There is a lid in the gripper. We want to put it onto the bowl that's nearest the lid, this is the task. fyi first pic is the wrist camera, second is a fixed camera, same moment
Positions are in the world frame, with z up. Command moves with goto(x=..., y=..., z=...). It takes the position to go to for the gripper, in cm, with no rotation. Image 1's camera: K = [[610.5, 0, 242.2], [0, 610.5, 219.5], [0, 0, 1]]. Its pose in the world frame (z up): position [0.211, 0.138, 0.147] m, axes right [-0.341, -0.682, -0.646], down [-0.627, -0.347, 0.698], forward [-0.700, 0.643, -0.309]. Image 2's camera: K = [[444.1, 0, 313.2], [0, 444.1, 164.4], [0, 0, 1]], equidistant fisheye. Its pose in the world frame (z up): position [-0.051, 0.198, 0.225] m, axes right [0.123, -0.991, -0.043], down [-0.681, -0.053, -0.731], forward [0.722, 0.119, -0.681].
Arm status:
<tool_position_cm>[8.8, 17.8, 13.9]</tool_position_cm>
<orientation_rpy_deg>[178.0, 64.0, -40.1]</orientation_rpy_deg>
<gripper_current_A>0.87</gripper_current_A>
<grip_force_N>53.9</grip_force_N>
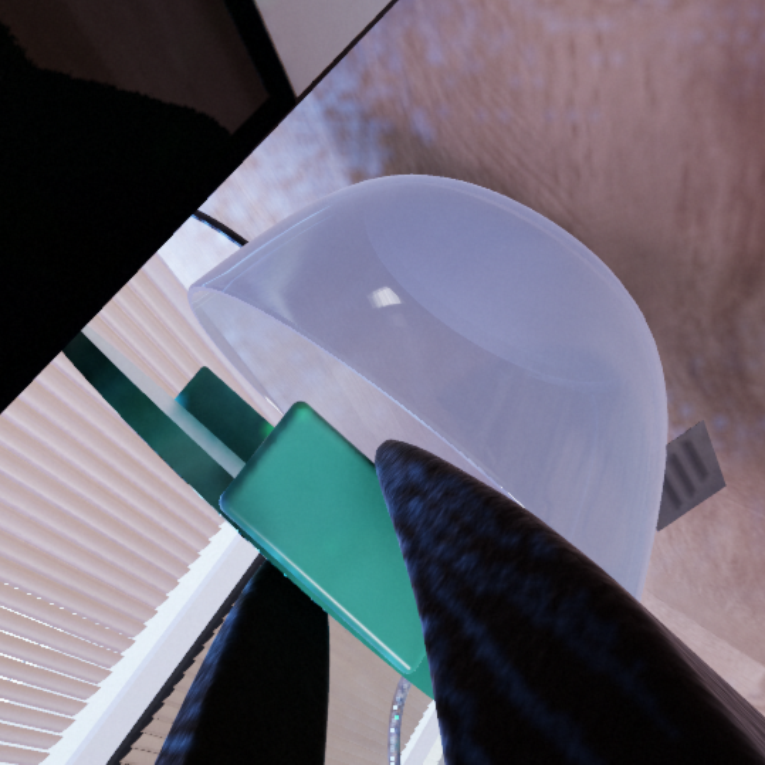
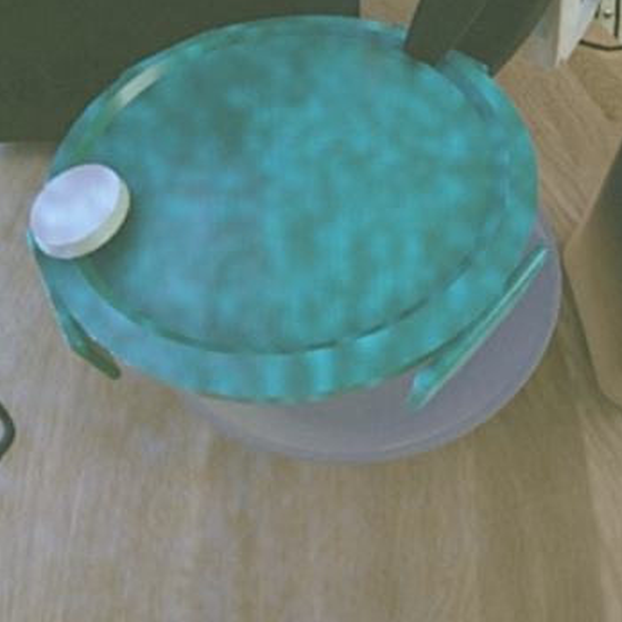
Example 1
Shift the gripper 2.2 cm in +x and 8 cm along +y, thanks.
goto(x=11.0, y=25.8, z=13.9)
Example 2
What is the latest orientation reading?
[178.0, 64.0, -40.1]
